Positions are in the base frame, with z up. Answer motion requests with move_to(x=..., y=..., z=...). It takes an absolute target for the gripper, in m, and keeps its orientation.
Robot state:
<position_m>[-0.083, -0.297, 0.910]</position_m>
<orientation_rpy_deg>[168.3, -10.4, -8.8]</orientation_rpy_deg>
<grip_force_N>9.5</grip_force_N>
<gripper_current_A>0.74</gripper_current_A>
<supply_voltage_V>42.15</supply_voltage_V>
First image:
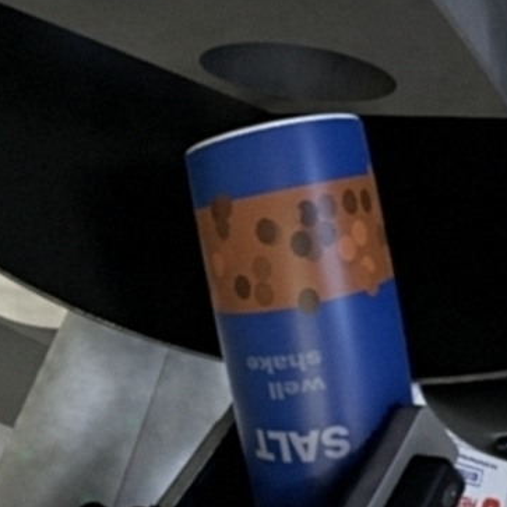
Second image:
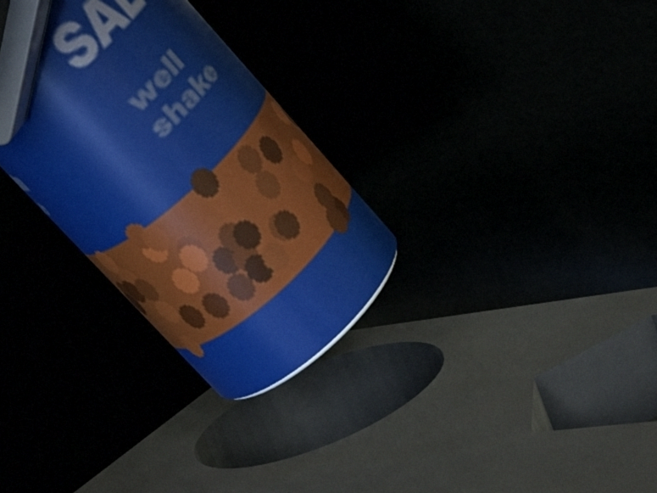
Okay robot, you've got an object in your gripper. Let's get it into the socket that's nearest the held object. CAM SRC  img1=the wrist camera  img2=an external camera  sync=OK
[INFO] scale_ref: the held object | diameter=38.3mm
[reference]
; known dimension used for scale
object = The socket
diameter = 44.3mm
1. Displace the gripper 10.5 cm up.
move_to(x=-0.083, y=-0.297, z=1.015)
